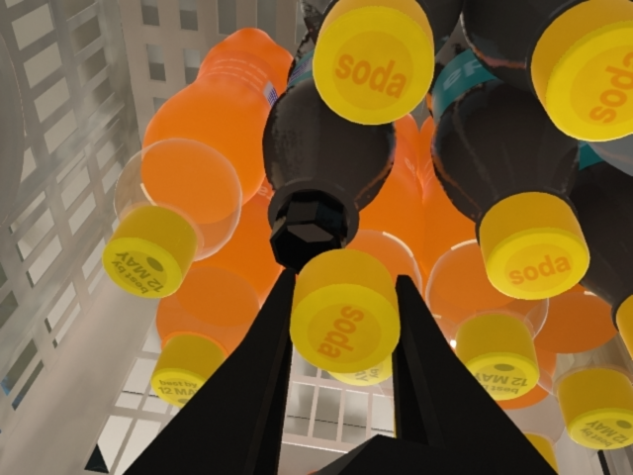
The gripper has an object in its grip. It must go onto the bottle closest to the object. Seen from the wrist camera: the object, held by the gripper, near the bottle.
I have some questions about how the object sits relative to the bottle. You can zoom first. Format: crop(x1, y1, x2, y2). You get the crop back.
crop(250, 170, 480, 400)
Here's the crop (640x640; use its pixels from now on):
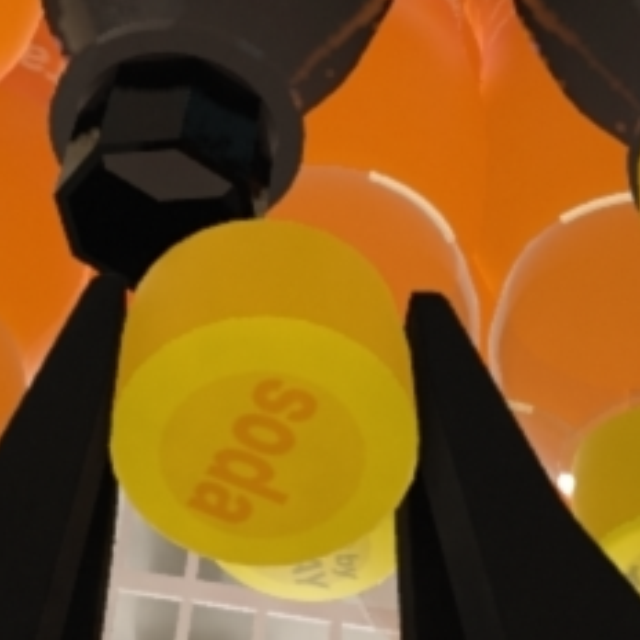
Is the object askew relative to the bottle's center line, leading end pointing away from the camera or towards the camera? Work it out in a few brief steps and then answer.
If it were straight, the object would be seen about 45° from end-on
It's seen about 33° from end-on
Its rear end leans 45 - 33 = 12° towards the camera, so its leading end points away from the camera
So: Away
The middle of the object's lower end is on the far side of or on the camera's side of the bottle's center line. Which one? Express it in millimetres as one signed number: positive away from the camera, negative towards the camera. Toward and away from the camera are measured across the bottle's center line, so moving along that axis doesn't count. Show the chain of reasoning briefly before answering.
Leading end at (262, 340), bottle at (157, 221)
Gap along the axis ≈ 15.2 mm
Pushed straight on, it lands at (274, 241)
Its miss has a component of 0.5 px away from the camera
Scale that way ≈ 6.95 px/mm
Offset = 0.5 / 6.95 = 0.1 mm
So: 0.1
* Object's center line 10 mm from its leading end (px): (263, 398)
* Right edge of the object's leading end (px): (399, 359)
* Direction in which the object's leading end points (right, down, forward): [0.04, -0.45, 0.89]
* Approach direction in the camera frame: [0.13, -0.63, 0.77]
